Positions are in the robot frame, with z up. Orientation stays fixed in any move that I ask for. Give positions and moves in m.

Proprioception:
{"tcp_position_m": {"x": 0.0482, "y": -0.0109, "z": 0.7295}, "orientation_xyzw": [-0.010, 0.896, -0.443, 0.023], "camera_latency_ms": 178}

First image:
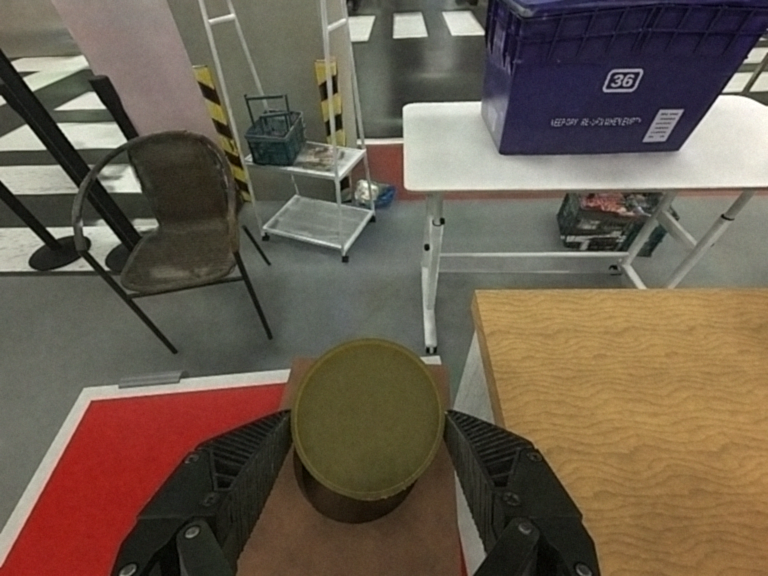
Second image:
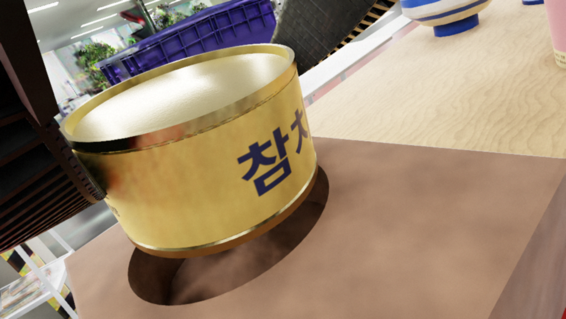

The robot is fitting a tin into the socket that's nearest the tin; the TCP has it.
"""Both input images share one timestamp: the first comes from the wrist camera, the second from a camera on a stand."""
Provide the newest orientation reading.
[-0.010, 0.896, -0.443, 0.023]
